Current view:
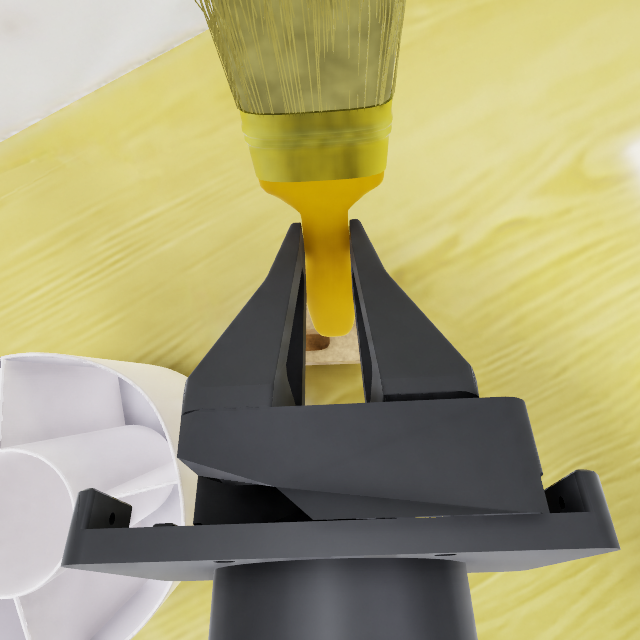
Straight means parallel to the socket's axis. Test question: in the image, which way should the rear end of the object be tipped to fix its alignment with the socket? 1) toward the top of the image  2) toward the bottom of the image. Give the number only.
2
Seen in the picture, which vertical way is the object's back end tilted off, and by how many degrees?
Up, 17°
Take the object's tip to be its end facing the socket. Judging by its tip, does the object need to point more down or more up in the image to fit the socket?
up
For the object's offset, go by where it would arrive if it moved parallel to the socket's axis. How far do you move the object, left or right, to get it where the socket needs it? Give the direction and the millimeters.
13.9 mm left
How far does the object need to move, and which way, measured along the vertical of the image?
1.6 mm toward the bottom
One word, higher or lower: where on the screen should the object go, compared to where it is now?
lower
